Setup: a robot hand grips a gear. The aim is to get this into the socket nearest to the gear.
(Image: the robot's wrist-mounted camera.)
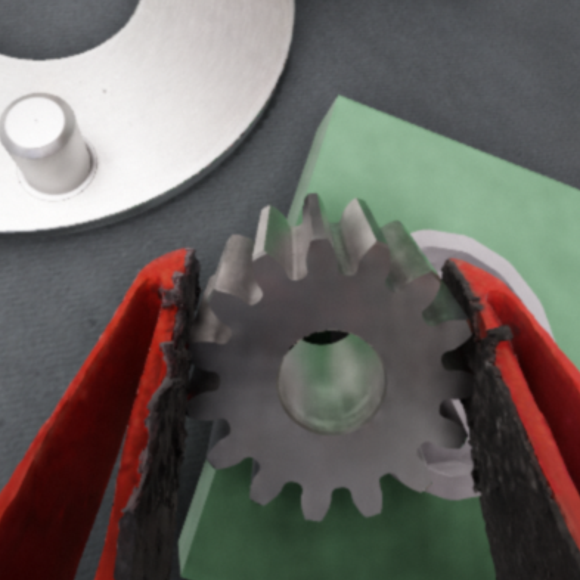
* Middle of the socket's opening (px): x=448, y=352
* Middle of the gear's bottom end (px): x=321, y=305
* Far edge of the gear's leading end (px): x=436, y=298
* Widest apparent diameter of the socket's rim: 234 px
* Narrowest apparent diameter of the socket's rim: 190 px
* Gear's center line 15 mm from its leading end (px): x=327, y=345
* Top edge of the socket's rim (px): x=420, y=247
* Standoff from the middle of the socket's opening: 11.9 mm
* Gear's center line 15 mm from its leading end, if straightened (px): x=344, y=294
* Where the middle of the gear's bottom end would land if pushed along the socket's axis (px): x=307, y=311
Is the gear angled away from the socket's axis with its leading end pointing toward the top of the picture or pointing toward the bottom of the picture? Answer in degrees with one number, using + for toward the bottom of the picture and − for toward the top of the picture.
-27.6
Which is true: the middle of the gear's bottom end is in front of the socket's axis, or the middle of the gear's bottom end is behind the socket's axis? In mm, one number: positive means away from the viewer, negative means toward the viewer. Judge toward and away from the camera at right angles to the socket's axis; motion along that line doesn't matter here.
-28.3
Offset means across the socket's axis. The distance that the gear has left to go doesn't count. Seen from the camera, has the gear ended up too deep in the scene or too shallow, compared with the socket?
Too shallow
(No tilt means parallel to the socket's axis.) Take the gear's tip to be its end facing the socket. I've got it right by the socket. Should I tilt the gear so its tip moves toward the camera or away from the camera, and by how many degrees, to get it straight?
Tip toward the camera, 16.9°
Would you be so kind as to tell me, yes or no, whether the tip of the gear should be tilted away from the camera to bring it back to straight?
No
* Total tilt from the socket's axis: 32.0 degrees
